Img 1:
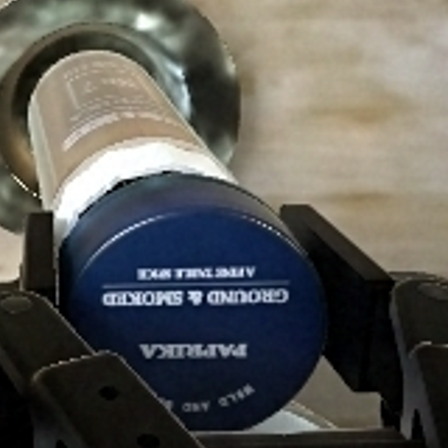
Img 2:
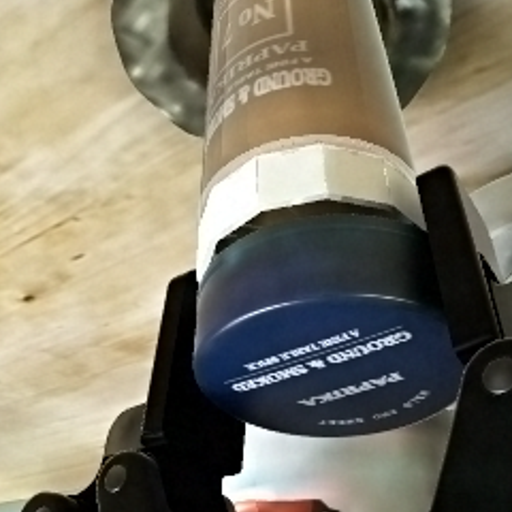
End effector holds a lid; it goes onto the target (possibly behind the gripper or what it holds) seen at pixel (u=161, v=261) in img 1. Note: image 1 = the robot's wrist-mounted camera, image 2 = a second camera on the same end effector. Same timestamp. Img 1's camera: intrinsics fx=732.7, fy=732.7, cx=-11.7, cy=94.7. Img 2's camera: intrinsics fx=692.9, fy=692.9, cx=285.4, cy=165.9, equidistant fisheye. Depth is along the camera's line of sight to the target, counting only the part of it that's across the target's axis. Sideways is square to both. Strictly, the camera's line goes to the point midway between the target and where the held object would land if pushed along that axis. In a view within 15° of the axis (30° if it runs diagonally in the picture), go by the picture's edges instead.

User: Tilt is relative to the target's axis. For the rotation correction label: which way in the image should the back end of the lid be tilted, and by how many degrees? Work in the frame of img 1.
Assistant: Right, 2°

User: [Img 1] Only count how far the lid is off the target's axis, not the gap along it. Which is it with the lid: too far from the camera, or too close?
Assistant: Too far from the camera, 3.5 mm.

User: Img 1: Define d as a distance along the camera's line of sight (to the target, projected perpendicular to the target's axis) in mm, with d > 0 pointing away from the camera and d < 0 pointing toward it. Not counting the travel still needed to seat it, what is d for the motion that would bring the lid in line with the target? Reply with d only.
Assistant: -3.5

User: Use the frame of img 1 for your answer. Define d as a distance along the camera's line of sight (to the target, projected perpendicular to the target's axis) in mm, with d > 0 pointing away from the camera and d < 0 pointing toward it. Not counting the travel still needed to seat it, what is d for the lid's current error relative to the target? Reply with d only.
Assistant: 3.5

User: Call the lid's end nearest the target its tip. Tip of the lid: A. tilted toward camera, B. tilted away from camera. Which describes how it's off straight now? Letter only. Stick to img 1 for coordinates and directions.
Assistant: B
